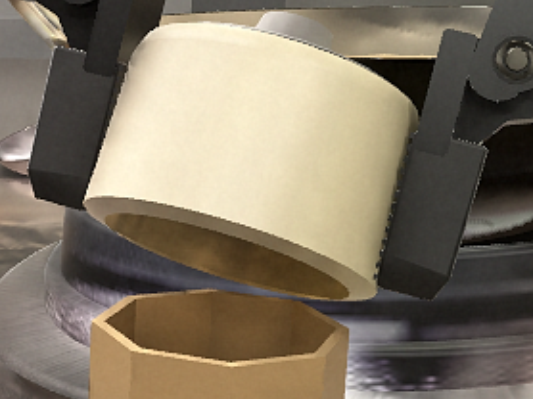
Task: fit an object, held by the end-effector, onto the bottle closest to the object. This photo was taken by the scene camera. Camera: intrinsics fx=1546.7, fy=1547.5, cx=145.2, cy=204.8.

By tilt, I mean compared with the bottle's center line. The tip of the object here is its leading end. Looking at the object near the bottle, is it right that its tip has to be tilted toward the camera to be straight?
No
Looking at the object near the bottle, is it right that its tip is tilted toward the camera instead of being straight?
Yes
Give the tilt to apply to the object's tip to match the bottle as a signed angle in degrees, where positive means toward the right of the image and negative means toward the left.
+14.0°
